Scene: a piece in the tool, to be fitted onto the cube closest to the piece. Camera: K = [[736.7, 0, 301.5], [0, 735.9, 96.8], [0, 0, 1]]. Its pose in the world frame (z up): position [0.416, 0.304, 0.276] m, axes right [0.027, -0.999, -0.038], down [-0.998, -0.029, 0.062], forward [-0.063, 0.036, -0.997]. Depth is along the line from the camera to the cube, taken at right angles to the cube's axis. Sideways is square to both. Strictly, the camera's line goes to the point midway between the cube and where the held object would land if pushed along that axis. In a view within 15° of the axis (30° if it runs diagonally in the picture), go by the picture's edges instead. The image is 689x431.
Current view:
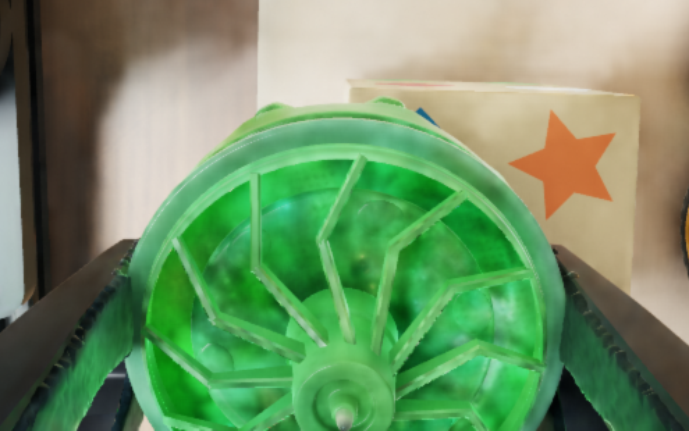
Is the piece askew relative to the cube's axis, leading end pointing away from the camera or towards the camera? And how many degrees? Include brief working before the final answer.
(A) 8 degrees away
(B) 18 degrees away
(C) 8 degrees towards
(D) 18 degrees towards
If it were straight, the piece would be seen about 16° from end-on
It's seen about 24° from end-on
Its tail end leans 24 - 16 = 8° away from the camera, so its leading end points towards the camera
Final answer: C
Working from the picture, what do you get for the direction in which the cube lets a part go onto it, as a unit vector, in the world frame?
[0.00, 0.00, -1.00]
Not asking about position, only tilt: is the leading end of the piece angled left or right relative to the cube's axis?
right
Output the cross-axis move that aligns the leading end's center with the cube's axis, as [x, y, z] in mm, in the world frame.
[-1.1, -25.8, 0.0]
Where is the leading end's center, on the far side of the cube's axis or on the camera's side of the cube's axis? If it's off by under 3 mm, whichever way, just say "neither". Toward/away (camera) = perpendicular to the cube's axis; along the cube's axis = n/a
camera's side
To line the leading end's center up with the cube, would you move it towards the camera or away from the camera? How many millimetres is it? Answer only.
away, 12.6 mm
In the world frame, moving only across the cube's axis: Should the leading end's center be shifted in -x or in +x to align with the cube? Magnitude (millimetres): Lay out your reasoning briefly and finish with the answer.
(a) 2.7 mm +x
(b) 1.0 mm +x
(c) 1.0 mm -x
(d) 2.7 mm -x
Move right ≈ 22.6 mm, along [0.45, -0.89, 0.00]
Move away from the camera ≈ 12.6 mm, along [-0.89, -0.45, 0.00]
x: 22.6 × 0.45 + 12.6 × -0.89 = -1.0 mm
Final answer: c
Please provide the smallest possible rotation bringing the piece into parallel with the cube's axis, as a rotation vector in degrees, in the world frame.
[0, 8, 0]
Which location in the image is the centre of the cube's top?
[489, 235]
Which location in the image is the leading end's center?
[339, 259]
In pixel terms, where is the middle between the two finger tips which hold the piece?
[340, 276]
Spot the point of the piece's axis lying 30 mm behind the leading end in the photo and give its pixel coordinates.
[343, 382]
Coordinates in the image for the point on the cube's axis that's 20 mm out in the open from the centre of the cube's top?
[519, 270]
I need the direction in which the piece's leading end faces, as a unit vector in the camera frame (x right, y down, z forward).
[0.04, -0.21, 0.98]
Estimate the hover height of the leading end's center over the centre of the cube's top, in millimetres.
21.3 mm
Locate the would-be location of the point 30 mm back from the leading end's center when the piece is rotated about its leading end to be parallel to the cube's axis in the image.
[342, 341]
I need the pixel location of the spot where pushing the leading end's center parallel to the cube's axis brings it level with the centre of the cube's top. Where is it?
[337, 224]
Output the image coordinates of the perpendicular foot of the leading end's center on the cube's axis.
[521, 273]
